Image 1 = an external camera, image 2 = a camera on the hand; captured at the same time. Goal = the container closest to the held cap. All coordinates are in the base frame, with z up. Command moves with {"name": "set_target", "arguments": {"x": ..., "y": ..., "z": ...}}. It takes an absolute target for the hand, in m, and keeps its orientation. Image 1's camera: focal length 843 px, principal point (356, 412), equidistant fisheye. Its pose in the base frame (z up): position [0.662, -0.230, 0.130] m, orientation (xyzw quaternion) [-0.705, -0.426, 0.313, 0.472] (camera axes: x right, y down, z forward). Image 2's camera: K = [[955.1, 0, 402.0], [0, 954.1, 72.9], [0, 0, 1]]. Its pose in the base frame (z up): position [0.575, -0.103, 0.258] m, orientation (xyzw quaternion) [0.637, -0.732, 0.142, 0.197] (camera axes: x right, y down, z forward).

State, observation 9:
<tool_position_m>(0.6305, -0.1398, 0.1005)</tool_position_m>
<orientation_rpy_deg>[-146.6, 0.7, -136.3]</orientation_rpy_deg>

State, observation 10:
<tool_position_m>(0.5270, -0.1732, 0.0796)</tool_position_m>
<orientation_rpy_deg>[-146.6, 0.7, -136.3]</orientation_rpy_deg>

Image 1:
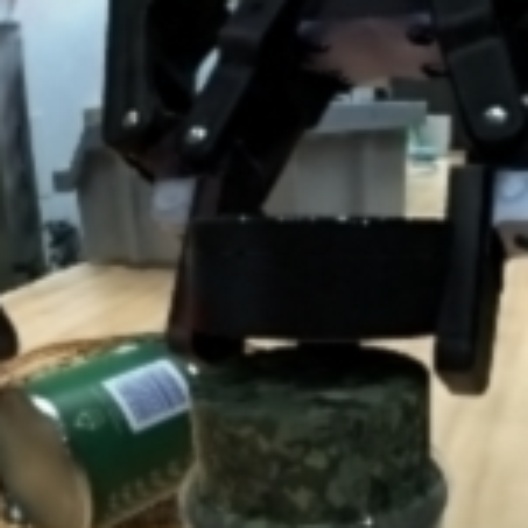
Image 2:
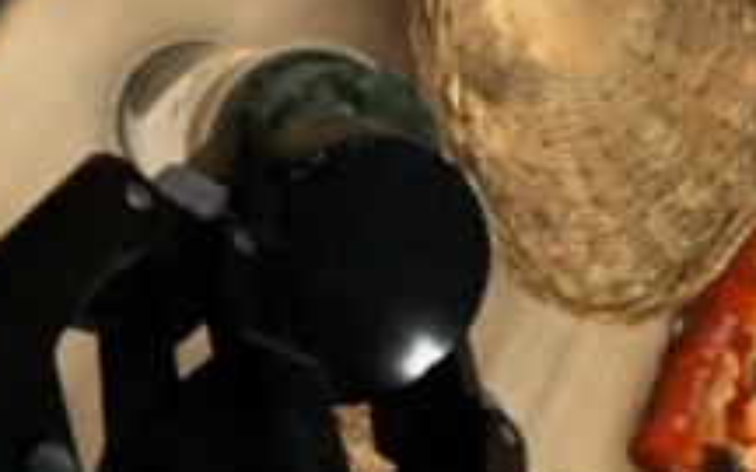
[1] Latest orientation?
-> [-146.6, 0.7, -136.3]

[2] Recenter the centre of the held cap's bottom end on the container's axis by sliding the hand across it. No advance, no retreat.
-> {"name": "set_target", "arguments": {"x": 0.5388, "y": -0.1816, "z": 0.0796}}
